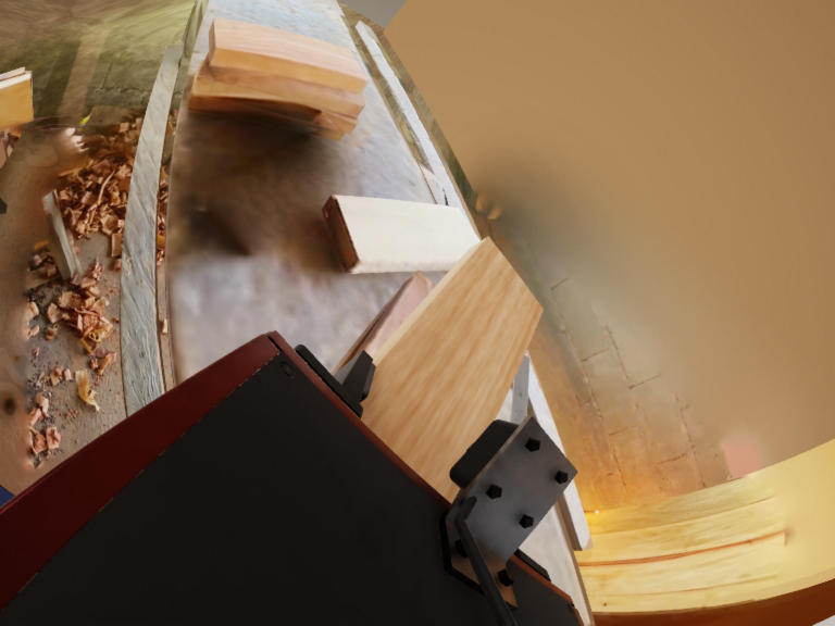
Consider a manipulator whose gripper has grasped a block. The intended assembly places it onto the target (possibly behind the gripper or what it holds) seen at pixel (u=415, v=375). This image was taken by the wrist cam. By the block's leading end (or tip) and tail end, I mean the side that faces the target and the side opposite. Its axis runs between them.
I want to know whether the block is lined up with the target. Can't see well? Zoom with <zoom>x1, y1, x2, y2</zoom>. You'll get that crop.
<zoom>150, 160, 610, 620</zoom>
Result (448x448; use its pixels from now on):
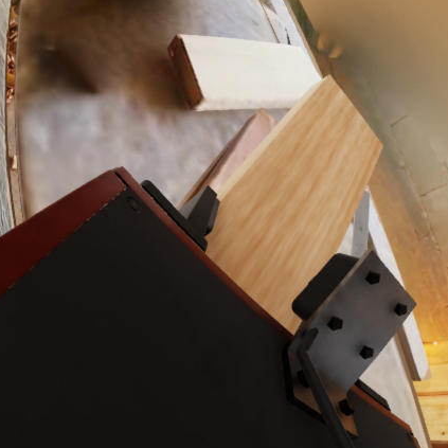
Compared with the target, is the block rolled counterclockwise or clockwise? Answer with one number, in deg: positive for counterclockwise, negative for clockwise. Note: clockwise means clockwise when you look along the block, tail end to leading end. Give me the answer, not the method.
-7.5
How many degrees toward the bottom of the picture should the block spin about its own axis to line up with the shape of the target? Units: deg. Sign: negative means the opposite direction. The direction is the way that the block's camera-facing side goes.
+7.5
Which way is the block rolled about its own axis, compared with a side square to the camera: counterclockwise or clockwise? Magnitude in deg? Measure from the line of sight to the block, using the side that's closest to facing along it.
26.0° counterclockwise
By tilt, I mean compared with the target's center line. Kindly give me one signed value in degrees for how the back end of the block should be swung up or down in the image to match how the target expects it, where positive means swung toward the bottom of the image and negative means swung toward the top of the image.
-4.3°
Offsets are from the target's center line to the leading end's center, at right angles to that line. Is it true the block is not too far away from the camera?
Yes
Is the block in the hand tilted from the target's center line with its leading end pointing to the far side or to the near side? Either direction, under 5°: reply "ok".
ok
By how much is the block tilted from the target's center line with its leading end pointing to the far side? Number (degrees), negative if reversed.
+1.2
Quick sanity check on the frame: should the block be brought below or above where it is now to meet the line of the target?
Above
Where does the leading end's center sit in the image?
(286, 199)
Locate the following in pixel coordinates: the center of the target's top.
(258, 209)
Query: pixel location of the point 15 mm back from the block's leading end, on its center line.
(302, 193)
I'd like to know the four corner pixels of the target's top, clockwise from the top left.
(261, 106), (325, 166), (254, 346), (149, 277)
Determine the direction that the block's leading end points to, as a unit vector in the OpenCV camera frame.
[-0.60, 0.36, 0.72]
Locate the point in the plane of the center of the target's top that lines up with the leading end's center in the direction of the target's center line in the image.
(256, 215)
